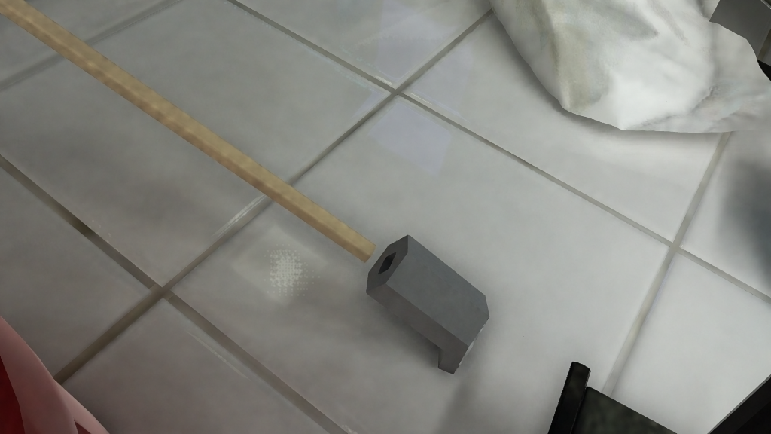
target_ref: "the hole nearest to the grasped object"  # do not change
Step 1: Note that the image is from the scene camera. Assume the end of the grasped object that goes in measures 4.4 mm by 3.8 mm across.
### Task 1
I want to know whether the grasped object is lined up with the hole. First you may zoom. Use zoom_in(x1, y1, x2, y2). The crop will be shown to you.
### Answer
zoom_in(250, 170, 430, 350)
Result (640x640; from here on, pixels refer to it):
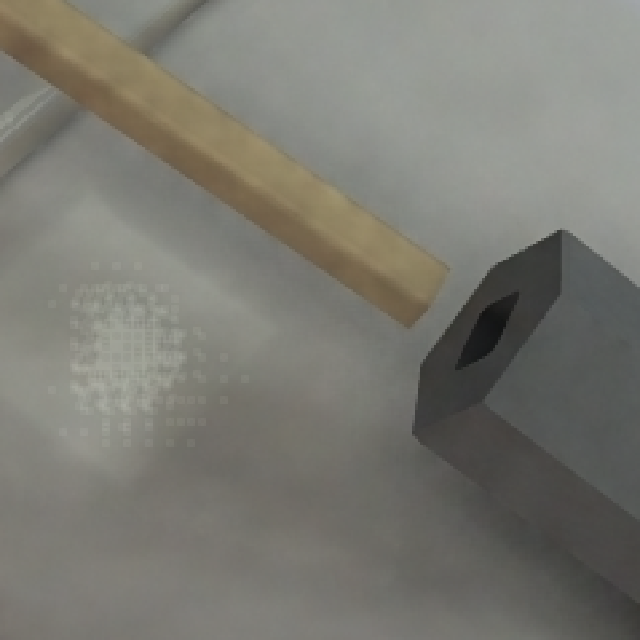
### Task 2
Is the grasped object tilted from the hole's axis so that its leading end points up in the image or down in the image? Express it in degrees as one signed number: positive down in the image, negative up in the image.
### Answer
-3
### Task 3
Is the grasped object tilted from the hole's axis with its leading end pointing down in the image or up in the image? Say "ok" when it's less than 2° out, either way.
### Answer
up
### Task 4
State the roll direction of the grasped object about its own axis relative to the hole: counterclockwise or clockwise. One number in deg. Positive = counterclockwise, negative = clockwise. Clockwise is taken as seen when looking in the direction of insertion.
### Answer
9
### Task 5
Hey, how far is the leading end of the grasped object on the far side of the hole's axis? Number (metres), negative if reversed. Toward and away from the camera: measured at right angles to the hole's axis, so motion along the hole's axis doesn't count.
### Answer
0.0091
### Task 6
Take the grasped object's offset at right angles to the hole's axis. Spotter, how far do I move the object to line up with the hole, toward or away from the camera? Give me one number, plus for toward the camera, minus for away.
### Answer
+9.1 mm
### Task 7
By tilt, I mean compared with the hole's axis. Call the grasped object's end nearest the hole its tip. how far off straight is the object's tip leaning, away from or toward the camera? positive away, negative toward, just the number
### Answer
-9°
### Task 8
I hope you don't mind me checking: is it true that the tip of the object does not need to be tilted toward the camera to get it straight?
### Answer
Yes
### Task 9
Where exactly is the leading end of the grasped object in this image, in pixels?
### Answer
[429, 298]
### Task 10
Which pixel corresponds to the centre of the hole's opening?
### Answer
[487, 330]
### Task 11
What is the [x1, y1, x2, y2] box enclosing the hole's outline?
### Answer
[451, 287, 523, 373]
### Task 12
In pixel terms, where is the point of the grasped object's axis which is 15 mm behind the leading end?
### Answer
[253, 177]
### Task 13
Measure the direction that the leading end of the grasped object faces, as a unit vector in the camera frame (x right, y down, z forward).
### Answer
[0.81, 0.57, 0.13]
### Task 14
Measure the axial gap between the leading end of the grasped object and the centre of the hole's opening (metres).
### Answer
0.0018 m
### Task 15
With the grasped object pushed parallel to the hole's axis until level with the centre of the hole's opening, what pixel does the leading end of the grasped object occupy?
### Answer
[448, 312]
